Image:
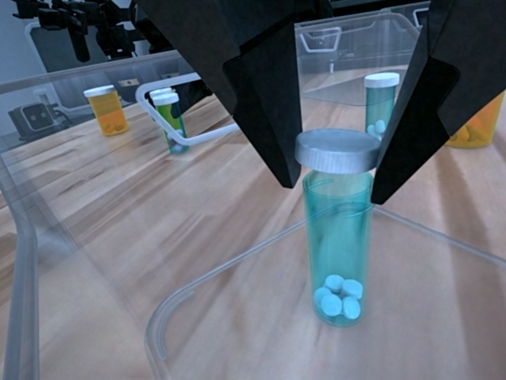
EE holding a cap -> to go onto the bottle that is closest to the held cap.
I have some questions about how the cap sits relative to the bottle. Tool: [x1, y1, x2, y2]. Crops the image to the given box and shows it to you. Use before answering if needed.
[270, 100, 410, 240]
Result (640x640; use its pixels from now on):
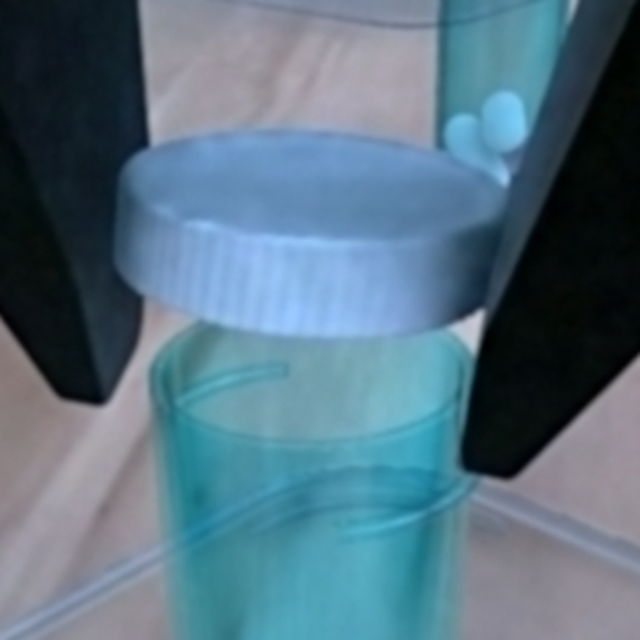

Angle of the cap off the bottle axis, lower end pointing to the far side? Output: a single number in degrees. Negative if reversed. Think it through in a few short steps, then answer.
Lower end at [299, 267]
10 mm back along its center line: [316, 128]
If it were straight, that would be at [297, 131]
The difference has a component of 2.7 px to the far side
At about 4.75 px/mm, that's 2.7 / 4.75 = 0.6 mm
Its rear end leans asin(0.6 / 10) = 3° that way, so its lower end points to the near side
Final answer: -3

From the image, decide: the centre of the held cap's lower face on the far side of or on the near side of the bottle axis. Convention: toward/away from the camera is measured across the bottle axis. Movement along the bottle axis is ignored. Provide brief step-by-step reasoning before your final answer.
Lower end at [299, 267], bottle at [307, 365]
Gap along the axis ≈ 6.6 mm
Pushed straight on, it lands at [300, 349]
Its miss has a component of 15.9 px to the far side
Scale that way ≈ 6.36 px/mm
Offset = 15.9 / 6.36 = 2.5 mm
Final answer: Far side

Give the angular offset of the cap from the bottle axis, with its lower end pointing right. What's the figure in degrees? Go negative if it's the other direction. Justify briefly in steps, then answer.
Lower end at [299, 267]
10 mm back along its center line: [316, 128]
If it were straight, that would be at [297, 131]
The difference has a component of 18.6 px right
At about 15.31 px/mm, that's 18.6 / 15.31 = 1.2 mm
Its rear end leans asin(1.2 / 10) = 7° that way, so its lower end points left
Final answer: -7

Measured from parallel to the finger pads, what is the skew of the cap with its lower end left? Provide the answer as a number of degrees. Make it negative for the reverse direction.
0
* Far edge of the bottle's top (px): [306, 297]
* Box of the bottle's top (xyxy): [147, 297, 479, 447]
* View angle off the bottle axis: 62°
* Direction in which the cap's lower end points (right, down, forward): [0.01, 0.89, 0.46]
